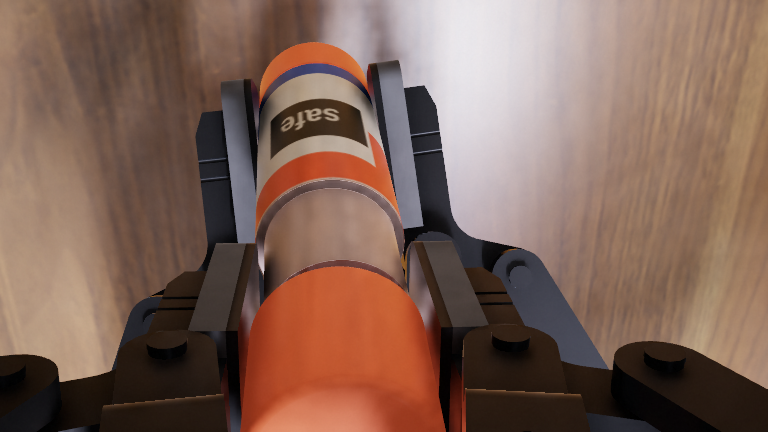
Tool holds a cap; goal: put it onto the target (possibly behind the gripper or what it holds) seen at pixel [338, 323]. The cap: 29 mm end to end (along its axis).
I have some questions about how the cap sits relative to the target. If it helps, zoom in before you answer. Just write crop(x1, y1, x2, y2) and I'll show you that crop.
crop(170, 152, 450, 432)
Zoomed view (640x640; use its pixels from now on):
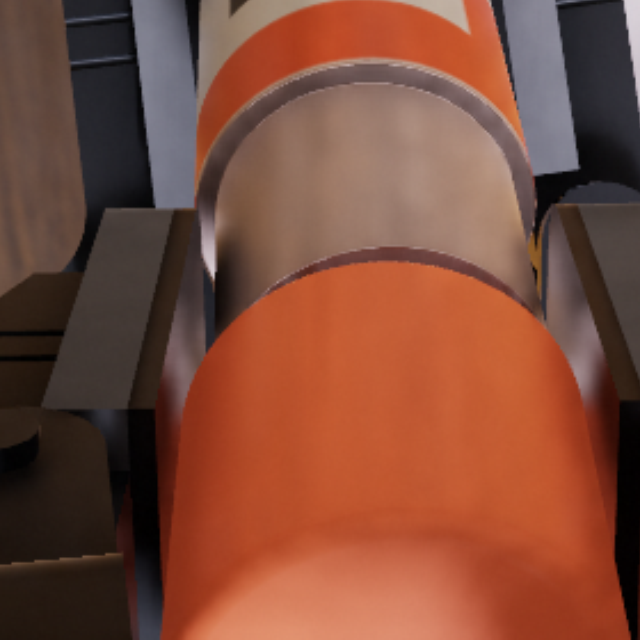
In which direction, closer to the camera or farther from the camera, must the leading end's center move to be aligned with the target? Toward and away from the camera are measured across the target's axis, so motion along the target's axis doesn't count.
Farther
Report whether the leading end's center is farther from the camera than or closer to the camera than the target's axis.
Closer
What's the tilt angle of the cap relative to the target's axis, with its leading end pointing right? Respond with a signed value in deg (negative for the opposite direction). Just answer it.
+1.5
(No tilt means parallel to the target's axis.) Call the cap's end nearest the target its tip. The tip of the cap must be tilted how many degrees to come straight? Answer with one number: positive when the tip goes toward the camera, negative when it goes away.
+5.1°
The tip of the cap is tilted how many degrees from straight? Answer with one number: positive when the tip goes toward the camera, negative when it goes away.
-5.1°
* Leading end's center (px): (384, 439)
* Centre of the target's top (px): (386, 392)
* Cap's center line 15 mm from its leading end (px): (391, 573)
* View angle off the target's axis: 36.3°
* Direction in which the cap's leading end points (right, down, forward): [-0.07, -0.42, 0.91]
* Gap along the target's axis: 6.3 mm
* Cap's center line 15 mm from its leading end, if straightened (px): (399, 590)
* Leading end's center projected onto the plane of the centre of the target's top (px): (378, 383)
